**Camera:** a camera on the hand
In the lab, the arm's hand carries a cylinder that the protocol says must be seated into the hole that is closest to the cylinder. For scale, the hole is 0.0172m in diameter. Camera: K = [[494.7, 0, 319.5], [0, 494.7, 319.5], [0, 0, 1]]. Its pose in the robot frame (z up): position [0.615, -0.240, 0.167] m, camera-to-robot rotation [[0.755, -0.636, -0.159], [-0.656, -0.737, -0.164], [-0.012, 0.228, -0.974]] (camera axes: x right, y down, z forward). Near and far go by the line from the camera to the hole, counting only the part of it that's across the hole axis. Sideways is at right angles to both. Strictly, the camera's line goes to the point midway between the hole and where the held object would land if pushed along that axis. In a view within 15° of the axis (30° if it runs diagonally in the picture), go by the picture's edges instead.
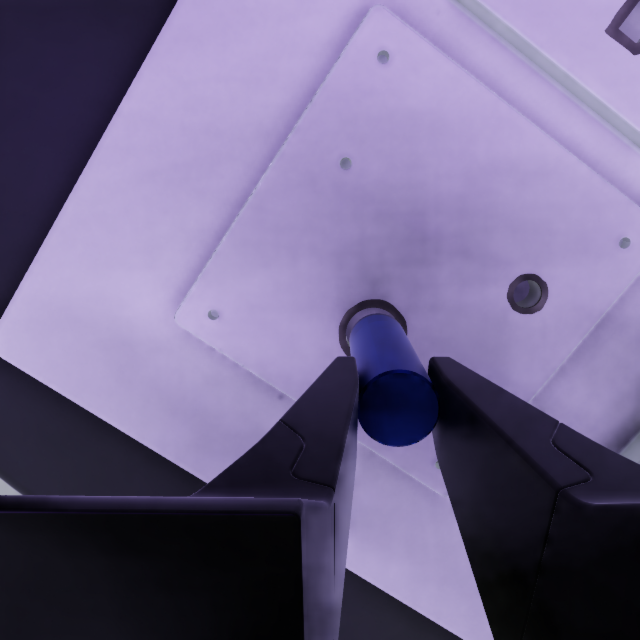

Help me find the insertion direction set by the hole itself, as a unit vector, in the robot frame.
[0.00, 0.00, -1.00]

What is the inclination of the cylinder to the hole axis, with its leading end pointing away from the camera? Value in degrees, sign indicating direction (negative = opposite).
0

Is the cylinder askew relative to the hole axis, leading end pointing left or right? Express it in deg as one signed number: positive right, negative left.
1

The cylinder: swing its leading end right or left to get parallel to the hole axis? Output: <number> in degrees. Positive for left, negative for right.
1

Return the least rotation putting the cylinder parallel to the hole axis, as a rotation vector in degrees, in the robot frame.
[1, 1, 0]

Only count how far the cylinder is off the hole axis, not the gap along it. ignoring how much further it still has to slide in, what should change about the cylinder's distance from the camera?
make it farther

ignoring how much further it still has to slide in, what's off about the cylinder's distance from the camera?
it's too close

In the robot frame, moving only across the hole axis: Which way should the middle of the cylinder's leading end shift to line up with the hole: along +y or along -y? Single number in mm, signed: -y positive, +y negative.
1.2

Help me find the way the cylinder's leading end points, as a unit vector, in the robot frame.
[0.01, -0.01, -1.00]

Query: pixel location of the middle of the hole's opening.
(372, 334)

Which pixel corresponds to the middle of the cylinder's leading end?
(377, 340)

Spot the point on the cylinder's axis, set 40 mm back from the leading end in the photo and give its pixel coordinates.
(392, 390)

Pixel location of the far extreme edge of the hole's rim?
(381, 358)

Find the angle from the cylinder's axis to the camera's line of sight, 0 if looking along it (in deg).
16 deg

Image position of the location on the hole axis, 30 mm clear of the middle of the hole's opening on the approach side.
(383, 363)

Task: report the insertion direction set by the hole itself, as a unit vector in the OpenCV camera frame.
[0.01, -0.23, 0.97]

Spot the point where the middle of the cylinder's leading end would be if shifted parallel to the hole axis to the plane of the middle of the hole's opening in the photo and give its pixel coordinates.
(373, 329)

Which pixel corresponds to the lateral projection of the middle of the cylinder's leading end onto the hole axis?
(376, 345)

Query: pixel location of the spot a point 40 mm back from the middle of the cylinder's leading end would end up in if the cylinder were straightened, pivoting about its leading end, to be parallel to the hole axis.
(396, 390)
